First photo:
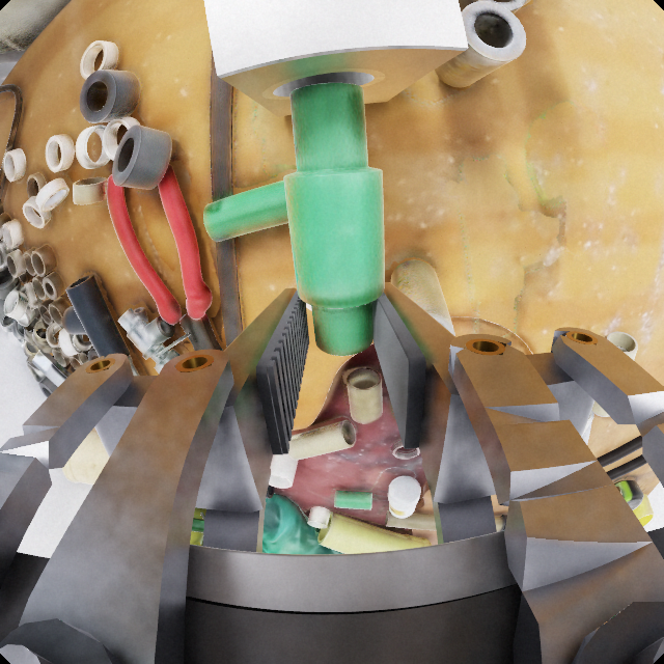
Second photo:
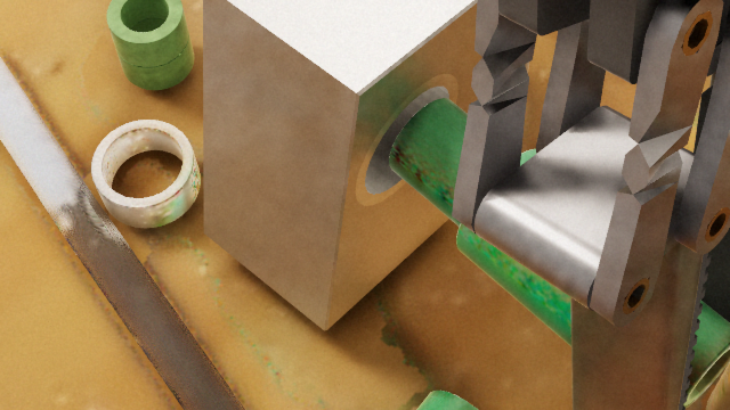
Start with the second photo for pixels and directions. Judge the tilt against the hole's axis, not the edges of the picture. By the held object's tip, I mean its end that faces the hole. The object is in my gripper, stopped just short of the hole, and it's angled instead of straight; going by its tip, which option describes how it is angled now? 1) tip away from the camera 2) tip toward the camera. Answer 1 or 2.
1
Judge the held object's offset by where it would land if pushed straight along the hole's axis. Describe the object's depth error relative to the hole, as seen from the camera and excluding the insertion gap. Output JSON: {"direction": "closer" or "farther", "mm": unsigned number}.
{"direction": "closer", "mm": 3.3}
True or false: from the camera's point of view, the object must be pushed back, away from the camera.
True
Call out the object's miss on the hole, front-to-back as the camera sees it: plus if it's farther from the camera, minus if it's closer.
-3.3 mm
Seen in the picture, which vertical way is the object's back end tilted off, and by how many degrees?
Down, 3°
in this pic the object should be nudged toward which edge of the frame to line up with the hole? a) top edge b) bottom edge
b
